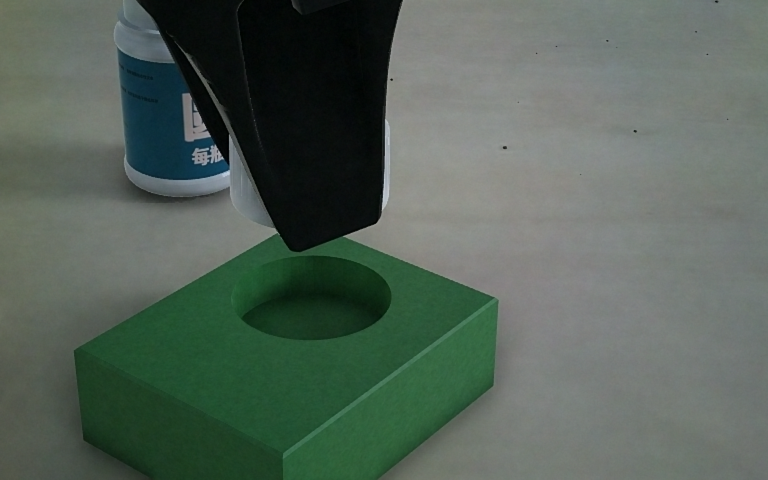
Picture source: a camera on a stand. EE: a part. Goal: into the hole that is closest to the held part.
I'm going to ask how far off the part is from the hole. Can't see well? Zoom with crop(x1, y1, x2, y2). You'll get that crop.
crop(150, 90, 470, 410)
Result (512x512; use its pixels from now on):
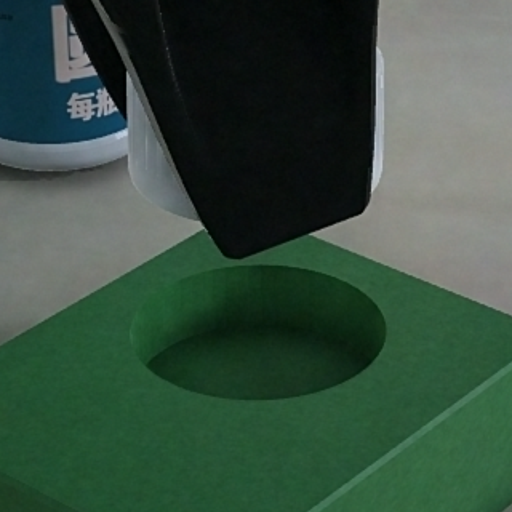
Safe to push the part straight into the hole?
Not yet. Tilt the part's rear end 2° towards the camera, pivoting on its bottom. Then slide it straight in.
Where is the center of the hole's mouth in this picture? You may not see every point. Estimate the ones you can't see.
[258, 329]
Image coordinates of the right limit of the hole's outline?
[386, 327]
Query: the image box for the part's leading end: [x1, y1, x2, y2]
[129, 118, 381, 228]
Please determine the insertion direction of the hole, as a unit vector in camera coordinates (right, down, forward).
[-0.01, 0.87, 0.50]
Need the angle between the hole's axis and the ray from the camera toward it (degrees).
58°
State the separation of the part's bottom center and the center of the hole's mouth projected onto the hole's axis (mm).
26.7 mm
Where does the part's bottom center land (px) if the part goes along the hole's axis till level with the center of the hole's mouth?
[257, 330]
